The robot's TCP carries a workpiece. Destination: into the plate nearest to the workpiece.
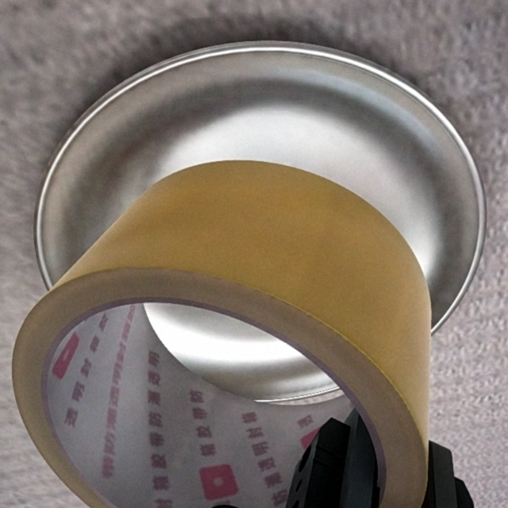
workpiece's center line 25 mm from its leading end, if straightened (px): (266, 374)
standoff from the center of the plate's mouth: 20.8 mm
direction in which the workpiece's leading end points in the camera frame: [0.25, -0.50, 0.83]
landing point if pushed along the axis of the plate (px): (259, 261)
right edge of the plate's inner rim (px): (475, 249)
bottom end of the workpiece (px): (262, 307)
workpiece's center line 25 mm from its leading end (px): (238, 364)
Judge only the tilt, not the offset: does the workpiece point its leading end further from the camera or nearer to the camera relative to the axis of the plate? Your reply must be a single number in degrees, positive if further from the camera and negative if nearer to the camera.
7.9
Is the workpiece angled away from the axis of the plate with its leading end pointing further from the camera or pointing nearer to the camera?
further
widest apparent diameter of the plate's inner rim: 435 px
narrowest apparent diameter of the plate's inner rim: 344 px
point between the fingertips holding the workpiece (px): (382, 472)
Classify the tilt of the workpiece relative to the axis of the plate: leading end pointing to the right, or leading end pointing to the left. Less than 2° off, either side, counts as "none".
right
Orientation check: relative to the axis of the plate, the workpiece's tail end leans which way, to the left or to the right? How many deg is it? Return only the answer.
left, 16.2°
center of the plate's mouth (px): (262, 264)
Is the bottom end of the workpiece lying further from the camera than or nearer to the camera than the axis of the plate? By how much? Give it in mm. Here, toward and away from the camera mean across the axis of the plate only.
nearer, 1.2 mm
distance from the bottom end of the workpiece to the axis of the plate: 1.5 mm
